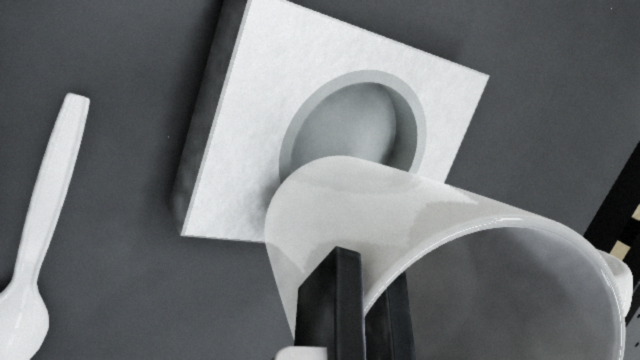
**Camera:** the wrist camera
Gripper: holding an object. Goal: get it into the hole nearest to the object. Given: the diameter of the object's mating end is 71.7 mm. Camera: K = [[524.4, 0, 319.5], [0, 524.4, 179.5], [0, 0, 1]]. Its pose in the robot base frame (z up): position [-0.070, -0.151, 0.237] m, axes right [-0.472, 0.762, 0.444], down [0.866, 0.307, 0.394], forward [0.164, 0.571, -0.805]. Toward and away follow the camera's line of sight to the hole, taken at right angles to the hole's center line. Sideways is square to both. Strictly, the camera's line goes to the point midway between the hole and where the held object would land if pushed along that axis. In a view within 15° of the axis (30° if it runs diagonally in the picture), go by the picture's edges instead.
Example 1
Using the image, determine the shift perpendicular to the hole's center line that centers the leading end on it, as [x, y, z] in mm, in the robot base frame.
[-33.7, 4.9, 0.0]

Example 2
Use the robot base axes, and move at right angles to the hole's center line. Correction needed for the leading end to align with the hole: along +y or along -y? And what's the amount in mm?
+y, 4.9 mm

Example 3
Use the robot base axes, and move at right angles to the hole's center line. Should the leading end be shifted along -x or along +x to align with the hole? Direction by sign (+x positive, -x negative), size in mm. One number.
-33.7

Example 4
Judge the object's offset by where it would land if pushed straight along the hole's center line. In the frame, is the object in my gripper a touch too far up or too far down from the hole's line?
down

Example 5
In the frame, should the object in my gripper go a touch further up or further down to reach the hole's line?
up

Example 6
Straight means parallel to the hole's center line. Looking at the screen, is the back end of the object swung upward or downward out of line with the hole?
upward

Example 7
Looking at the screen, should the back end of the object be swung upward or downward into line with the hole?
downward

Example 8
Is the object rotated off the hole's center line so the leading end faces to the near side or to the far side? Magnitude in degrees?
far side, 16°

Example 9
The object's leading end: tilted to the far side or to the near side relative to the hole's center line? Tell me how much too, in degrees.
far side, 16°

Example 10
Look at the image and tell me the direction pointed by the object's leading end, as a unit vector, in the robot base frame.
[0.10, 0.26, -0.96]

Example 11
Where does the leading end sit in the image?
(334, 225)

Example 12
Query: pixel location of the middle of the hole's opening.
(357, 154)

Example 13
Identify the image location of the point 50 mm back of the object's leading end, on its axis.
(373, 264)

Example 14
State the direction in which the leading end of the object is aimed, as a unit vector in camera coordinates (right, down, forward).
[-0.27, -0.21, 0.94]

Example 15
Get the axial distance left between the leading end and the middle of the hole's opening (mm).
18.2 mm

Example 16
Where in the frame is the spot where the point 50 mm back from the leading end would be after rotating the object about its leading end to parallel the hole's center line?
(393, 283)

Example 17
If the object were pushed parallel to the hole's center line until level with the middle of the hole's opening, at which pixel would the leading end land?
(318, 209)

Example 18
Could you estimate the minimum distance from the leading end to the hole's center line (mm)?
34.1 mm
